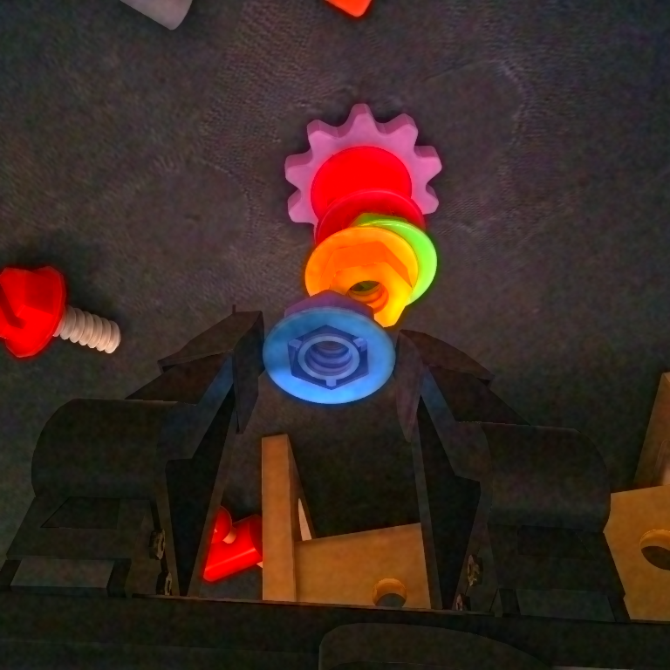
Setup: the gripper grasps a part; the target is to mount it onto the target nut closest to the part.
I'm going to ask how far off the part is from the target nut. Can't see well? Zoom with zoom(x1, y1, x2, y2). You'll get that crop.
zoom(240, 150, 500, 410)
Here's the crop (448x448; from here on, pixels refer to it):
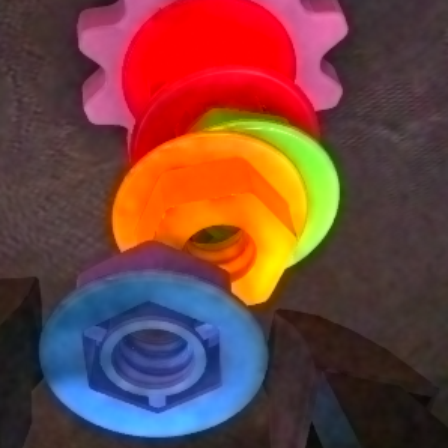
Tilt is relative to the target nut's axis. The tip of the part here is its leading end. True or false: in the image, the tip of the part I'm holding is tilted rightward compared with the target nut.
True
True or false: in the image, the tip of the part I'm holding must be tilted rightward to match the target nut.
False
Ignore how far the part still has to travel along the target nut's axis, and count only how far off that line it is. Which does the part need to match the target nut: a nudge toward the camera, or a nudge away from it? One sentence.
It needs a nudge away from the camera.
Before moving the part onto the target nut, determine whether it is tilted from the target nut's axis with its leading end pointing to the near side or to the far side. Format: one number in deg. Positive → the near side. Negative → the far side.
0.3
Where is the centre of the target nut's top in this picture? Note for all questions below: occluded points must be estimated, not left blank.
[219, 257]
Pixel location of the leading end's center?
[156, 306]
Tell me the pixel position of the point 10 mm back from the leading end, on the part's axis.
[153, 349]
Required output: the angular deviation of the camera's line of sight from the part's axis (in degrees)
41.7°
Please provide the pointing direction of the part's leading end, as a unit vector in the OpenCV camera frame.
[0.03, -0.67, 0.74]
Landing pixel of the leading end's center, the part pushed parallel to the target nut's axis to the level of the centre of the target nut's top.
[150, 260]
